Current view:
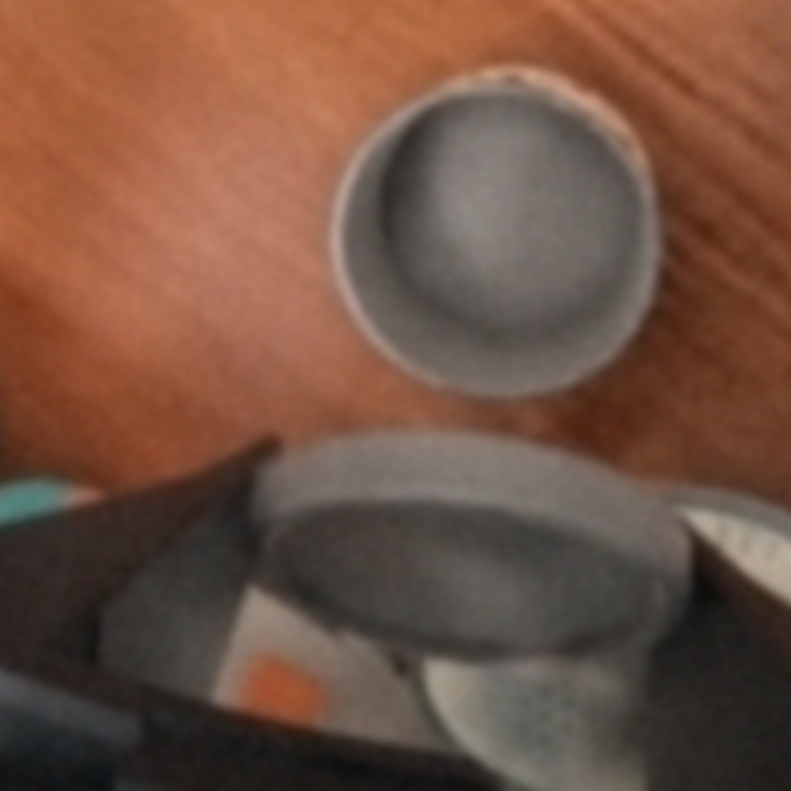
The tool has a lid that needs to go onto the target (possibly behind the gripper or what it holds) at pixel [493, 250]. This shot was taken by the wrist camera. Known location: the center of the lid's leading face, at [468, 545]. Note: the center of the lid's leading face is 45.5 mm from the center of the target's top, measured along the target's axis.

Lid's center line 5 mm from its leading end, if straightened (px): [463, 564]
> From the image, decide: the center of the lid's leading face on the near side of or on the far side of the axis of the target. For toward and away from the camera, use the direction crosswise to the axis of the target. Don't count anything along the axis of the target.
Far side
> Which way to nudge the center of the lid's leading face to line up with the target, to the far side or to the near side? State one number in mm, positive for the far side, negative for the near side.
-31.5
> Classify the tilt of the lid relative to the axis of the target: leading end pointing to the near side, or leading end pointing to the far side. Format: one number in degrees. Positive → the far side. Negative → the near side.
-27
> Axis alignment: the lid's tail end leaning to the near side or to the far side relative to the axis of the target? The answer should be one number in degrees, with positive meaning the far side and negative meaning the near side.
27
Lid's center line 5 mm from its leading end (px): [464, 574]
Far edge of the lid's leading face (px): [424, 612]
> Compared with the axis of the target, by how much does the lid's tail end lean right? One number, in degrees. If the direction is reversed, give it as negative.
8
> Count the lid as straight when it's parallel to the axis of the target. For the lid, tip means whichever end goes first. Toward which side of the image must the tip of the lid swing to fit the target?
Right
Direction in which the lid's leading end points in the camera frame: [0.11, -0.72, 0.69]
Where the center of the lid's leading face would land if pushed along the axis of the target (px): [504, 412]
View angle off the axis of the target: 18°
